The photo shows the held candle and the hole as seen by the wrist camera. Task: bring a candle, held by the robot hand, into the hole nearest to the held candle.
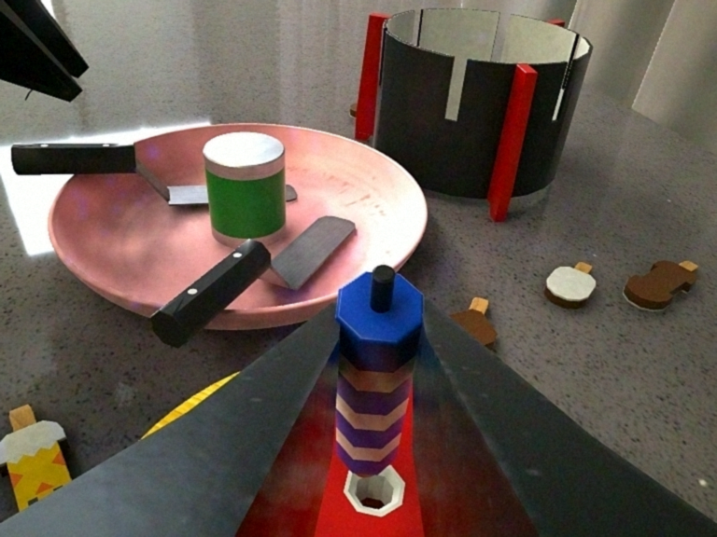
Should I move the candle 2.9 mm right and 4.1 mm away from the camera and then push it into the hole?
No. Tilt the candle's back end 15° away from the camera, pivoting on its bottom. Then make that move, and push it straight in.
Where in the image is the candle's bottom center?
(364, 465)
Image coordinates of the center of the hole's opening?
(374, 487)
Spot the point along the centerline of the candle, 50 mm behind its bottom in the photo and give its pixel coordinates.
(376, 346)
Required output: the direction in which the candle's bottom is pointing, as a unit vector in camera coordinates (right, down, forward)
[-0.03, 0.63, 0.78]
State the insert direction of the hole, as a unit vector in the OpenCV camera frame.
[-0.06, 0.80, 0.59]
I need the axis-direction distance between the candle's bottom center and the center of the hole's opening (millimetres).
14.1 mm
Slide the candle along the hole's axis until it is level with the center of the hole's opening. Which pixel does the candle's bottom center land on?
(360, 501)
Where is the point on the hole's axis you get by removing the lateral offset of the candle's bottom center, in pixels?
(379, 451)
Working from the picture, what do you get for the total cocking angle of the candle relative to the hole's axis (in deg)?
15°
